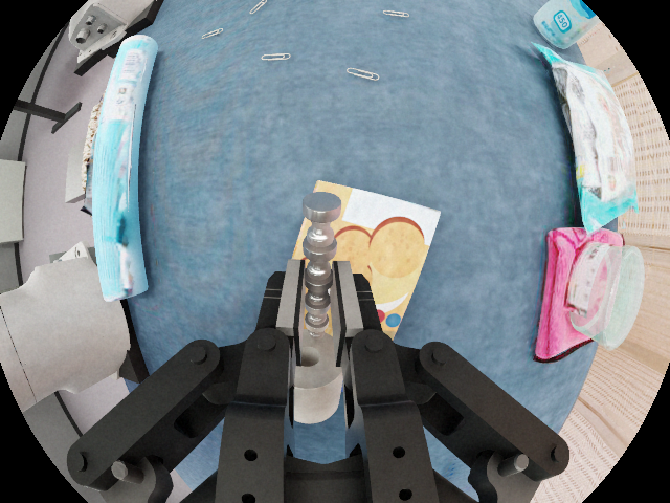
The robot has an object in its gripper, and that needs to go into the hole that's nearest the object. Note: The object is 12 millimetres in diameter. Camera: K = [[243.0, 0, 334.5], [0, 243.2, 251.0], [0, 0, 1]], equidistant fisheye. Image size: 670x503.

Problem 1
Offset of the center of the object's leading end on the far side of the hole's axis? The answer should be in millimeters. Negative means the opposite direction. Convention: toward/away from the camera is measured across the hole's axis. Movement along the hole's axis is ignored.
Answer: 12.5

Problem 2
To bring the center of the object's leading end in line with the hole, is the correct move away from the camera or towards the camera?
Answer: towards

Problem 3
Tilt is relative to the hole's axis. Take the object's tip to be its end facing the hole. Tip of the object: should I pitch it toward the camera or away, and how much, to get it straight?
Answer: Toward, 14°

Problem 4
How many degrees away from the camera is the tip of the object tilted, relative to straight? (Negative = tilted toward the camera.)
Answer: 14°

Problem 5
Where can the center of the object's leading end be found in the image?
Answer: (316, 333)

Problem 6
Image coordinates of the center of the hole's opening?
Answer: (307, 356)

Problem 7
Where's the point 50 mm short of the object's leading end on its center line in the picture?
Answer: (318, 271)

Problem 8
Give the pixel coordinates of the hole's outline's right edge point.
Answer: (320, 356)

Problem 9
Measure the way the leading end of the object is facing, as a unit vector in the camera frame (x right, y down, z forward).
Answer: [-0.08, 0.74, 0.67]

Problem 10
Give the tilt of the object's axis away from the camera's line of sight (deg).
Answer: 28°

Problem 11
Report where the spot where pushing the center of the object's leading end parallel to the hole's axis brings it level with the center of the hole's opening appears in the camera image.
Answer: (316, 338)
